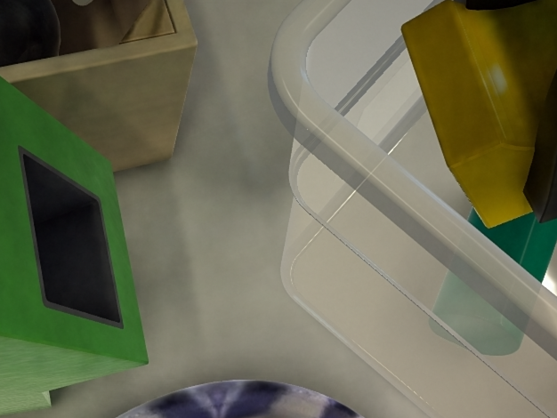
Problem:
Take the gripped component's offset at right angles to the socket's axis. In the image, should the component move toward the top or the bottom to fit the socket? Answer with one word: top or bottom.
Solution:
top
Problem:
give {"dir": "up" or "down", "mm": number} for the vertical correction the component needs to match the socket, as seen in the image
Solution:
{"dir": "up", "mm": 3}
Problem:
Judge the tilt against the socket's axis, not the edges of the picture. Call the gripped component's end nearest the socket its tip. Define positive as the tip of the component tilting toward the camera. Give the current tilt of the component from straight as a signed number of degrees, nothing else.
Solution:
-10
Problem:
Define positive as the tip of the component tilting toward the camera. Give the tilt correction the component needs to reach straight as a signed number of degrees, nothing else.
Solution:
10
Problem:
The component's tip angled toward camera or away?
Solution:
away
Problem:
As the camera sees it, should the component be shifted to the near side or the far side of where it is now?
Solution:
the near side
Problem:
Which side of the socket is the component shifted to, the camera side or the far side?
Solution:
The far side, 4 mm.
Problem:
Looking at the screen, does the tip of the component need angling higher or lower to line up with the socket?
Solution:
Higher
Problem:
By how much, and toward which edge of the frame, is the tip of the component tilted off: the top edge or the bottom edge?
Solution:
7° toward the bottom edge
